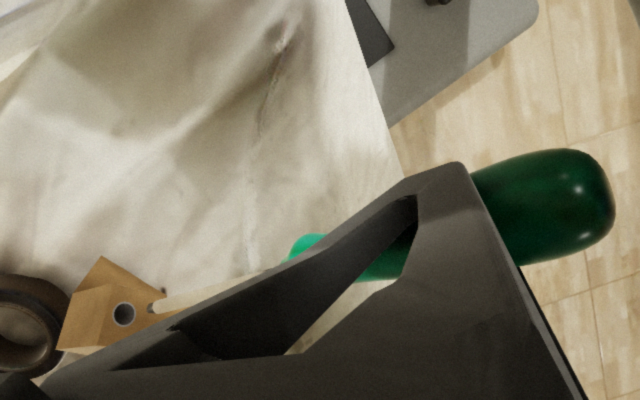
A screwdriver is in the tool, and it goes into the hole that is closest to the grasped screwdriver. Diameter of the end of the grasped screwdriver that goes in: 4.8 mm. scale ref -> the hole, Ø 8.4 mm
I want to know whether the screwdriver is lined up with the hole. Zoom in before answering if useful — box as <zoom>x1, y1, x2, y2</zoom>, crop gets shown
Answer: <zoom>70, 240, 210, 380</zoom>
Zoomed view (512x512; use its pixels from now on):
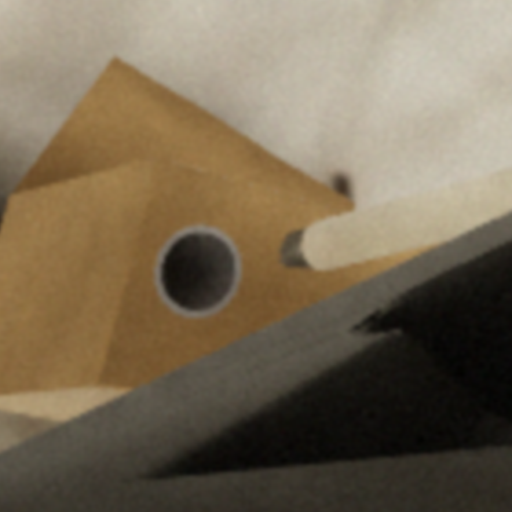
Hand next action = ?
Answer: Tilt the screwdriver's rear end 3° down in the image, pivoting on its leading end. Shift the screwdriver 3.4 mm farther from the camera. Then slide it straight in.
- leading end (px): (284, 255)
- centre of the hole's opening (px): (199, 271)
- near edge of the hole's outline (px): (161, 277)
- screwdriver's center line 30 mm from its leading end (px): (468, 207)
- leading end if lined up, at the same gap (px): (315, 251)
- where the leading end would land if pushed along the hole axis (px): (169, 275)
